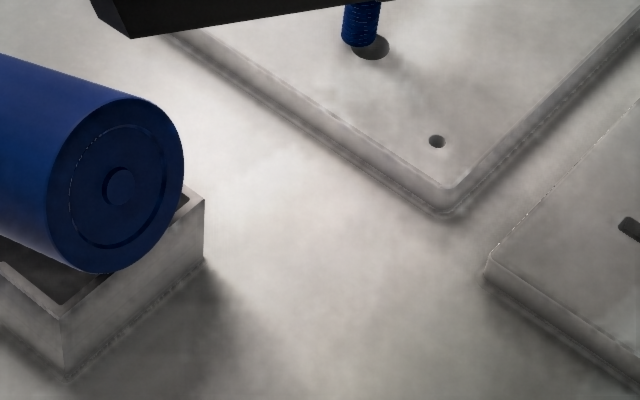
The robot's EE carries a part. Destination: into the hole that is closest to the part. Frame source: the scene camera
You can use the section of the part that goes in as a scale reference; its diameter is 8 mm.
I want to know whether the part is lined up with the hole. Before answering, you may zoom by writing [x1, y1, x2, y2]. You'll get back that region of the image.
[320, 0, 420, 100]
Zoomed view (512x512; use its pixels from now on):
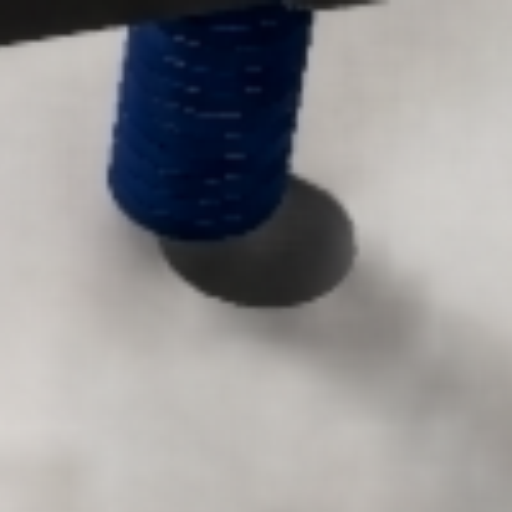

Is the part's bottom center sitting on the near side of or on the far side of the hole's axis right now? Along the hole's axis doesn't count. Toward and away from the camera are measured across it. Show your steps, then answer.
Bottom at [196, 184], hole at [257, 235]
Gap along the axis ≈ 0.5 mm
Pushed straight in, it lands at [194, 193]
Its miss has a component of 32.4 px to the far side
Scale that way ≈ 15.24 px/mm
Offset = 32.4 / 15.24 = 2.1 mm
Answer: far side

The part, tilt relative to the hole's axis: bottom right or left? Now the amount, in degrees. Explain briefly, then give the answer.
Bottom at [196, 184]
10 mm back along its center line: [221, 20]
If it were straight, that would be at [220, 20]
The difference has a component of 0.6 px right
At about 22.59 px/mm, that's 0.6 / 22.59 = 0.0 mm
Its rear end leans asin(0.0 / 10) = 0° that way
Answer: 0°

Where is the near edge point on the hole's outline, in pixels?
[247, 303]

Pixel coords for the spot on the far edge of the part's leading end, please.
[205, 124]

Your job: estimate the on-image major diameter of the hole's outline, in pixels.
195

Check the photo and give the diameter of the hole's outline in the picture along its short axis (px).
134

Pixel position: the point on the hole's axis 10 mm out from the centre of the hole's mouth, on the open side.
[283, 71]

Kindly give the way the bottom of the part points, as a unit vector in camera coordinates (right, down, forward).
[-0.09, 0.63, 0.77]

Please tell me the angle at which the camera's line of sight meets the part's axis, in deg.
47

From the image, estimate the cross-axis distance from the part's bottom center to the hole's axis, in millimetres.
3.8

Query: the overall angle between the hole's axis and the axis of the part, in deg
0
